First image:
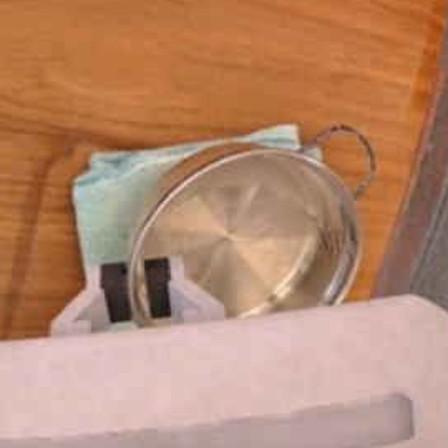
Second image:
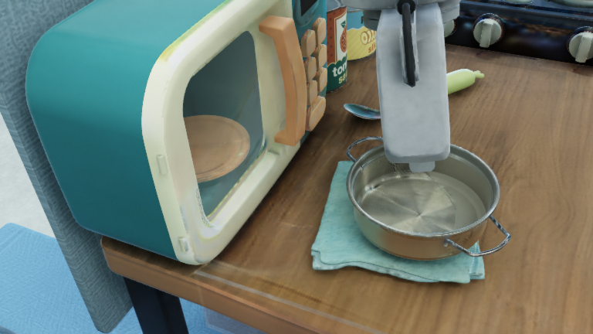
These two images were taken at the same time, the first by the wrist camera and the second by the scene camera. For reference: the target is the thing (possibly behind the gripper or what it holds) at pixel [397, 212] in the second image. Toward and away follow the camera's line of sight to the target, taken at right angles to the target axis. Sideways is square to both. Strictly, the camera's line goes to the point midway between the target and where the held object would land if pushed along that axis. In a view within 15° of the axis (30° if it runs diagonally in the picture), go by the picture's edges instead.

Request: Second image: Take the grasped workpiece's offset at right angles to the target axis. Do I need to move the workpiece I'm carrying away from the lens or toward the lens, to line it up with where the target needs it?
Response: I need to move it away from the lens.
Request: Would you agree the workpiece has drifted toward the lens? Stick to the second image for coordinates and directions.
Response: Yes
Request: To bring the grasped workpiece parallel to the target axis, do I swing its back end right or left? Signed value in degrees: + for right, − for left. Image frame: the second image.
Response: 1.4
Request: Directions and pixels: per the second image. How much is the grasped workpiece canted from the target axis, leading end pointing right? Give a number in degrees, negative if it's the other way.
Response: 1.4
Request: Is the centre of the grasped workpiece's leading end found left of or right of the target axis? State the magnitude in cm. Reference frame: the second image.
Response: 1.49 cm right
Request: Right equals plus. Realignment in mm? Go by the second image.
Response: -14.9 mm
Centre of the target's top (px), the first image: (209, 265)
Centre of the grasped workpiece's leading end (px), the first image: (227, 238)
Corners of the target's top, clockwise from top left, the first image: (74, 166), (323, 140), (306, 336), (102, 378)
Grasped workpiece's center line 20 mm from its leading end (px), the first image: (244, 260)
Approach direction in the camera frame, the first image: [-0.26, -0.44, 0.86]
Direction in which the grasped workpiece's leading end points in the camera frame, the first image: [-0.25, -0.46, 0.85]
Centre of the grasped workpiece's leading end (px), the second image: (418, 215)
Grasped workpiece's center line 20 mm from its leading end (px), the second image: (420, 194)
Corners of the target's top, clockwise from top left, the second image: (336, 158), (474, 172), (476, 282), (308, 259)
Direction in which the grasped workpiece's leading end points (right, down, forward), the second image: [0.07, 0.78, 0.62]
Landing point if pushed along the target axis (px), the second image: (418, 221)
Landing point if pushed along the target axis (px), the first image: (222, 233)
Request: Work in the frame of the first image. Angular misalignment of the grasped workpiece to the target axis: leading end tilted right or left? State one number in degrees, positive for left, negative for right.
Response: -1.0
